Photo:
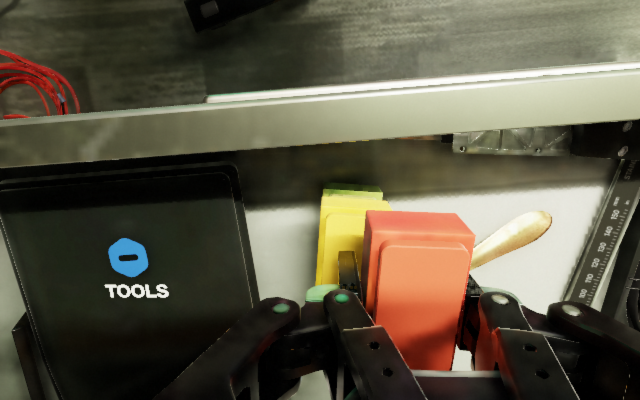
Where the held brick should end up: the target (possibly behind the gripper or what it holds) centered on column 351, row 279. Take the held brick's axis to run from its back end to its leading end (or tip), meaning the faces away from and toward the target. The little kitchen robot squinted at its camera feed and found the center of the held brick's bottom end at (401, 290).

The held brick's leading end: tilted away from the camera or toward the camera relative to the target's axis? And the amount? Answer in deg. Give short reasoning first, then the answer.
Leading end at (401, 290)
20 mm back along its center line: (412, 322)
If it were straight, that would be at (412, 317)
The difference has a component of 5.7 px away from the camera
At about 2.75 px/mm, that's 5.7 / 2.75 = 2.1 mm
Its back end leans asin(2.1 / 20) = 6° that way, so its leading end points toward the camera
Answer: Toward, 6°
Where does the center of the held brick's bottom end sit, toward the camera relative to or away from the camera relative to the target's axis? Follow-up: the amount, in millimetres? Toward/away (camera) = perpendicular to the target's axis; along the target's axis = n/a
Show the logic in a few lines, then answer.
Leading end at (401, 290), target at (351, 279)
Gap along the axis ≈ 25.1 mm
Pushed straight on, it lands at (392, 264)
Its miss has a component of 6.7 px toward the camera
Scale that way ≈ 2.12 px/mm
Offset = 6.7 / 2.12 = 3.2 mm
Answer: Toward, 3.2 mm
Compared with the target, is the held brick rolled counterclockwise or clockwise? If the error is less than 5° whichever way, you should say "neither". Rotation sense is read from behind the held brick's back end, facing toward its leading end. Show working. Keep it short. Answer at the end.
Across its leading end, its midline runs from (359, 288) to (444, 291)
Matched to the target, that would run from (359, 287) to (444, 292)
So it's rolled about 2° counterclockwise
Answer: neither
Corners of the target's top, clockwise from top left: (325, 213), (389, 218), (375, 341), (316, 336)
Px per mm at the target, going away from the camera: 2.1
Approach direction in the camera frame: [0.03, -0.23, 0.97]
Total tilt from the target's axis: 6°
